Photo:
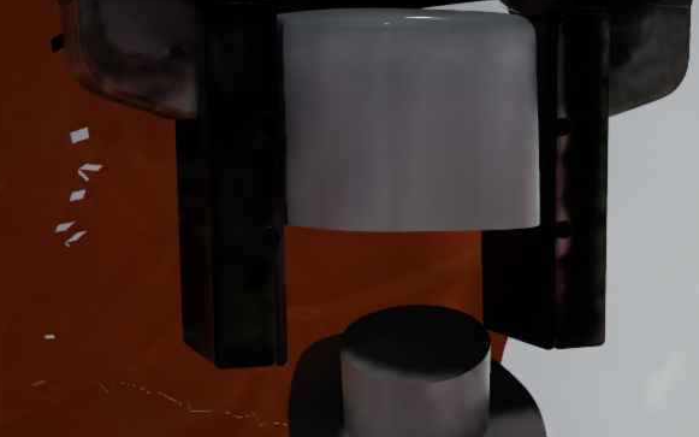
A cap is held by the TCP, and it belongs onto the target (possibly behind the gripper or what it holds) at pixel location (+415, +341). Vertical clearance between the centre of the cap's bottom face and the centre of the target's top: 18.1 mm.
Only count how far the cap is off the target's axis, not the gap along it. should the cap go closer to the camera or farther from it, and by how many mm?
farther from the camera, 3.2 mm
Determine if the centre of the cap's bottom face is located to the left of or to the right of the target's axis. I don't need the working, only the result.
left
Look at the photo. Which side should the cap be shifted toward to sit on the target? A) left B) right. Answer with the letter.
B
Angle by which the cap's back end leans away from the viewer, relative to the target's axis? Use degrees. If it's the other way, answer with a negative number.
24
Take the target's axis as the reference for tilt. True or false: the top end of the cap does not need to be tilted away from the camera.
True
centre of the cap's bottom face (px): (390, 219)
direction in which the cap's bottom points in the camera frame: [0.00, 0.99, 0.16]
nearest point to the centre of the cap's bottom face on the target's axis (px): (414, 206)
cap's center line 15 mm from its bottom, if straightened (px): (388, 93)
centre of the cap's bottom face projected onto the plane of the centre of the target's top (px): (393, 355)
